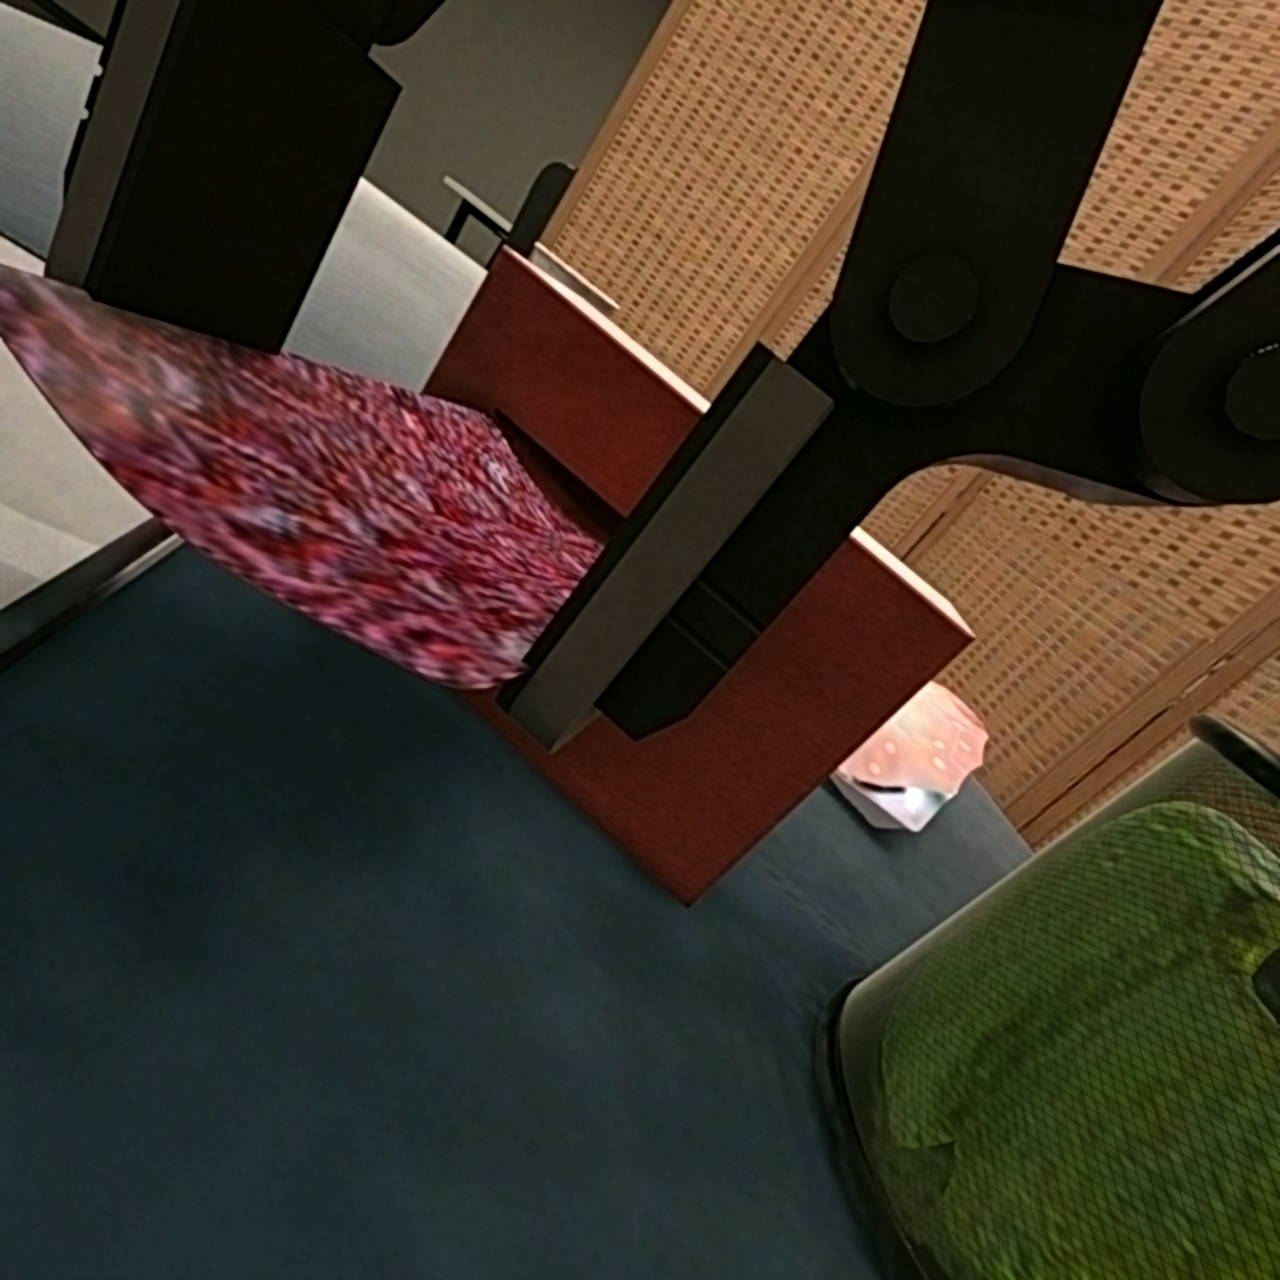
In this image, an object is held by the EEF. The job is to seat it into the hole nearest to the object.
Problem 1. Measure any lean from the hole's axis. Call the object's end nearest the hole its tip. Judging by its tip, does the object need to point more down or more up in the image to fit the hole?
up
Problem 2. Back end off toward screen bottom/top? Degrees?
Toward screen top, 3°
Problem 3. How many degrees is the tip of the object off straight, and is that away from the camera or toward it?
3°, away from the camera
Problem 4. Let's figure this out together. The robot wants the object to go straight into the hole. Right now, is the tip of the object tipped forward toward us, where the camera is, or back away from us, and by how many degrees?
Back away from us, 3 degrees.
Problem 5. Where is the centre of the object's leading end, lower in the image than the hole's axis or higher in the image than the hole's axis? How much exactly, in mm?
lower, 0.2 mm
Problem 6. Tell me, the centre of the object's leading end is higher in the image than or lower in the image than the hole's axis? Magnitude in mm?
lower, 0.2 mm
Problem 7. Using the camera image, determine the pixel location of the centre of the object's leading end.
(580, 516)
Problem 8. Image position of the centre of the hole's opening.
(588, 514)
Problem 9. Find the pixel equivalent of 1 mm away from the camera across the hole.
4.6
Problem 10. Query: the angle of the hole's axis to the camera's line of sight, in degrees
22°
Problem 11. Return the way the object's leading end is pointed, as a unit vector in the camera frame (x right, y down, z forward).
[0.26, -0.15, 0.95]
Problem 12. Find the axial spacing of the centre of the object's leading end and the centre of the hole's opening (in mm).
3.9 mm
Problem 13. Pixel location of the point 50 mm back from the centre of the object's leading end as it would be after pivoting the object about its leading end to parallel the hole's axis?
(430, 530)
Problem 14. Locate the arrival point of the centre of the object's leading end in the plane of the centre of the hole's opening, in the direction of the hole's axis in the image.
(588, 515)
